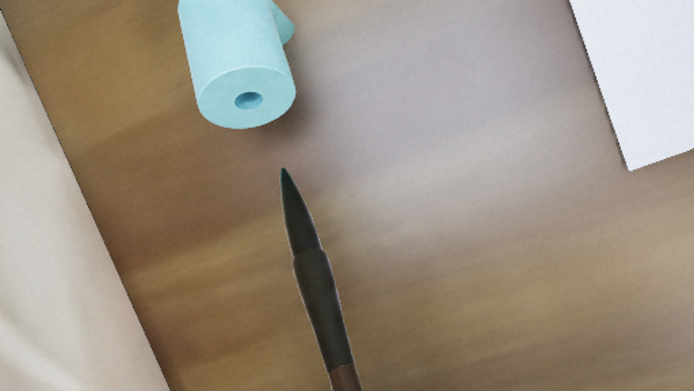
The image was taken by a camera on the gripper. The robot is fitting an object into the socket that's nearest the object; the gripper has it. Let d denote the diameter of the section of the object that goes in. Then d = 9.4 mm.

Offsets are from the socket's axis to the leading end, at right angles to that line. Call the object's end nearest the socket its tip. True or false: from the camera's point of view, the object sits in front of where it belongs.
False

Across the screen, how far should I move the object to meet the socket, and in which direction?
5 mm to the left

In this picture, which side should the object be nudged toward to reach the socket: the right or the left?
It should be nudged toward the left.

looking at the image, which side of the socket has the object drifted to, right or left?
right

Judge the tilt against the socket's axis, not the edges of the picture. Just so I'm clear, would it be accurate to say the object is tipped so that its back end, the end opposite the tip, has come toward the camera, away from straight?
Yes

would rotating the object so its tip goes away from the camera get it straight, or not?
no
